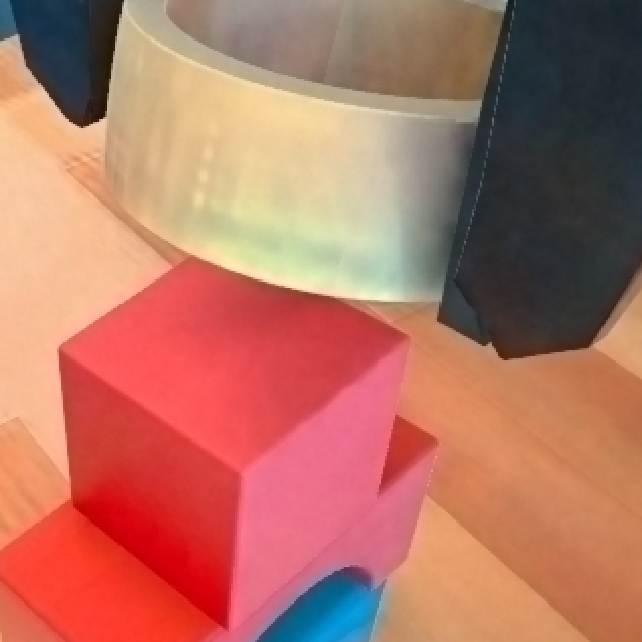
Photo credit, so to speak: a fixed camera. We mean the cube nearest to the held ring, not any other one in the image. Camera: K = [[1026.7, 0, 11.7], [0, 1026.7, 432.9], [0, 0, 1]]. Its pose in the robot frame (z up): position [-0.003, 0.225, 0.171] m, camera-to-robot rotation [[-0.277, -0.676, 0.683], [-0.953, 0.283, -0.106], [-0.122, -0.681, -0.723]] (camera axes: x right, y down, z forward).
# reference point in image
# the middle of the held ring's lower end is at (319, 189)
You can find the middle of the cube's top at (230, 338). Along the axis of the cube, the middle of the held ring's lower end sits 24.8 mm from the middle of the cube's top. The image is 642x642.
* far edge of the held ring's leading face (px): (313, 111)
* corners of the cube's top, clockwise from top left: (52, 345), (220, 231), (417, 332), (242, 474)
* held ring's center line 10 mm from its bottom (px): (348, 82)
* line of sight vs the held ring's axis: 67.3°
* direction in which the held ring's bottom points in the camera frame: [-0.07, 0.78, 0.62]
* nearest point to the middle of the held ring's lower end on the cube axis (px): (238, 152)
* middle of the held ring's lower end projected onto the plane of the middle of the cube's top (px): (298, 379)
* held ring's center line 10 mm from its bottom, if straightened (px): (330, 90)
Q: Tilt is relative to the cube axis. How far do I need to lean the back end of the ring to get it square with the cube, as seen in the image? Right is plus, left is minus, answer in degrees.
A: -8.8°
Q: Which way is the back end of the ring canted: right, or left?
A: It's canted right.
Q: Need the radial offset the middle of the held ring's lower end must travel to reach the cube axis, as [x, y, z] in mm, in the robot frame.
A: [9.1, 3.9, 0.0]
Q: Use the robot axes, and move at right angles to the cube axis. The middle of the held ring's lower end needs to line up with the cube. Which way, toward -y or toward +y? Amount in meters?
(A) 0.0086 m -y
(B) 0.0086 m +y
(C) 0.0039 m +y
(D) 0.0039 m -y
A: C
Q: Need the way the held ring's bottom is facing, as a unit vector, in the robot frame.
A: [-0.09, 0.22, -0.97]
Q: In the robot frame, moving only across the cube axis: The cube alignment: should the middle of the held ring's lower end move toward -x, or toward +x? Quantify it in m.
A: +x, 0.0091 m
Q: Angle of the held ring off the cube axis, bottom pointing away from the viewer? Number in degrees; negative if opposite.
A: -10.6
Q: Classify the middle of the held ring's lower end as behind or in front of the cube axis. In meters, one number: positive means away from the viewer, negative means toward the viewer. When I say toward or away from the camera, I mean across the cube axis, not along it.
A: -0.0061
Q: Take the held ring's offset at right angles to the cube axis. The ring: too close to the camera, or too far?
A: Too close
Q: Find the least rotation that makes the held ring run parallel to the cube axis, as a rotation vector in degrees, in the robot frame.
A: [-13, -5, 0]
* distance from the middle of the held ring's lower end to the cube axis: 0.0099 m
